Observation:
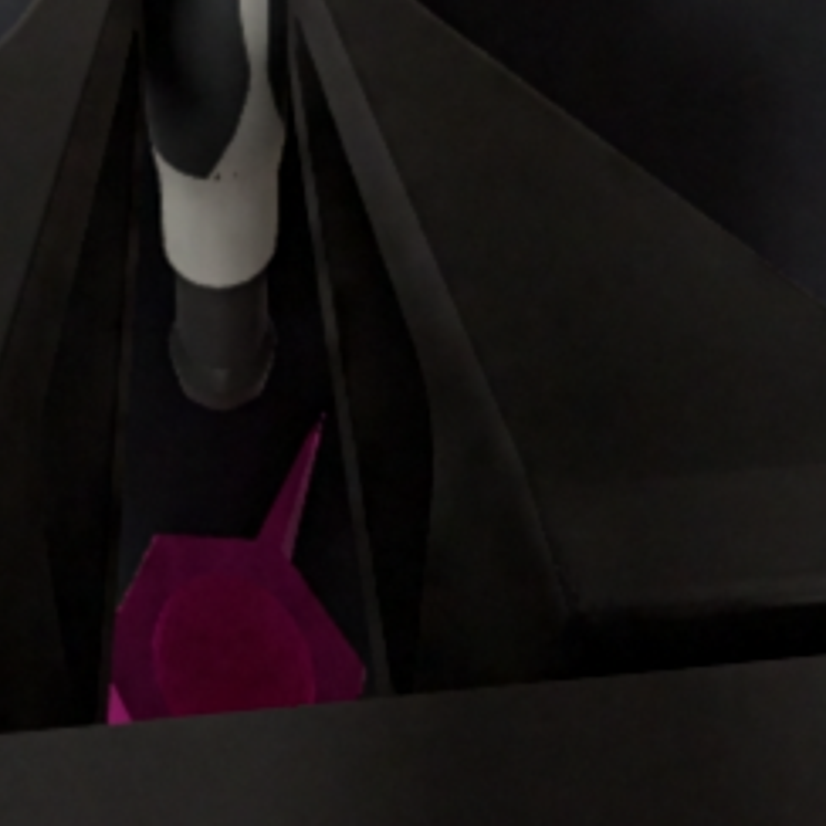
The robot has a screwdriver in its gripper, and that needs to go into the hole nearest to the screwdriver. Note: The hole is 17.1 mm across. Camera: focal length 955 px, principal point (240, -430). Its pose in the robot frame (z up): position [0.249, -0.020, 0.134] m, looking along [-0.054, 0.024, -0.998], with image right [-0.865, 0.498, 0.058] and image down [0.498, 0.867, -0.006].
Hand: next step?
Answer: Swing the screwdriver's tail end 11.1° right and 14.9° away from the camera, pivoting on its leading end. Move the screwdriver 8.7 mm right and 20.2 mm toward the camera. Then guide it straight in.
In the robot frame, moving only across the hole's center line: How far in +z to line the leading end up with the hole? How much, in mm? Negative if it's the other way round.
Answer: 21.7
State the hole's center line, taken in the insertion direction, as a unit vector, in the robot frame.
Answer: [0.68, 0.73, 0.00]
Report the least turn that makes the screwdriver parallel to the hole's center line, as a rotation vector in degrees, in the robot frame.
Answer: [8, -8, -15]
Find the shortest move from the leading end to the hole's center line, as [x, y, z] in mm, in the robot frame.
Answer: [-2.4, 2.3, 21.7]
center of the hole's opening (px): (234, 660)
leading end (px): (223, 359)
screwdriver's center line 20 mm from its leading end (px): (220, 224)
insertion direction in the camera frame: [-0.23, 0.97, -0.02]
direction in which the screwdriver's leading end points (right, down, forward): [0.02, 0.98, 0.19]
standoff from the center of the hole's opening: 12.9 mm
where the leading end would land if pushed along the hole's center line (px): (199, 460)
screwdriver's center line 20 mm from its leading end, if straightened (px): (259, 203)
